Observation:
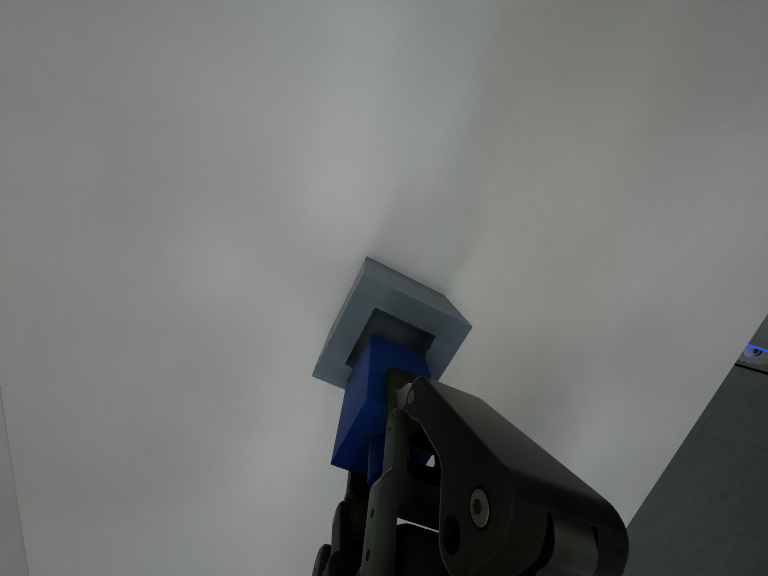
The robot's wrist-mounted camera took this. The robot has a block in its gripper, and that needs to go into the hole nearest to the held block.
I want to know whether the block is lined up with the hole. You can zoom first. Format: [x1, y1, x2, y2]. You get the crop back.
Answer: [290, 310, 510, 530]
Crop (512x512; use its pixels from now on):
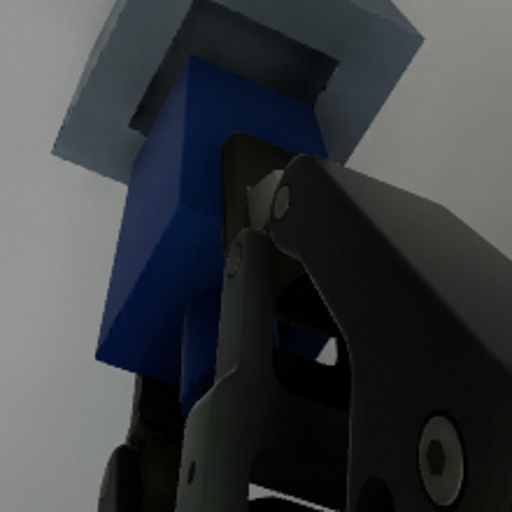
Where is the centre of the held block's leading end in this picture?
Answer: (222, 136)
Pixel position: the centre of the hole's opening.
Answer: (232, 94)
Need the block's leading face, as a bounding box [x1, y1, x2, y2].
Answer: [132, 53, 314, 213]
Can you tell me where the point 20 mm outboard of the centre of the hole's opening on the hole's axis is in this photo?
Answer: (236, 129)
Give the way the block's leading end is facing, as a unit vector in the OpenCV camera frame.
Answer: [-0.02, -0.27, 0.96]
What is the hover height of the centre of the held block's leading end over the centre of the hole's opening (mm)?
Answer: 0.7 mm
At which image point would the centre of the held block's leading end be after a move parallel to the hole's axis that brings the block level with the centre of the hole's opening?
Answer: (222, 135)
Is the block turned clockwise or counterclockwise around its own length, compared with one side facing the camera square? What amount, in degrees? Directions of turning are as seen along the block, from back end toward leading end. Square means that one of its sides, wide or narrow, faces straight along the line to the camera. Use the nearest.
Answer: clockwise, 28°
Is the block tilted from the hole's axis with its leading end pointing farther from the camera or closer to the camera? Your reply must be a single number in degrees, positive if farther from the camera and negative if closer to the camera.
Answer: 0
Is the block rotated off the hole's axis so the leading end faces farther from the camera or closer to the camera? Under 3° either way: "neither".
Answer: neither
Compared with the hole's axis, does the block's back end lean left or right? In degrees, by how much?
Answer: left, 1°
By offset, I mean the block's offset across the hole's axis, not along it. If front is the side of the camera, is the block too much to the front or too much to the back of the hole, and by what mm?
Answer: Too much to the back, 14.2 mm.
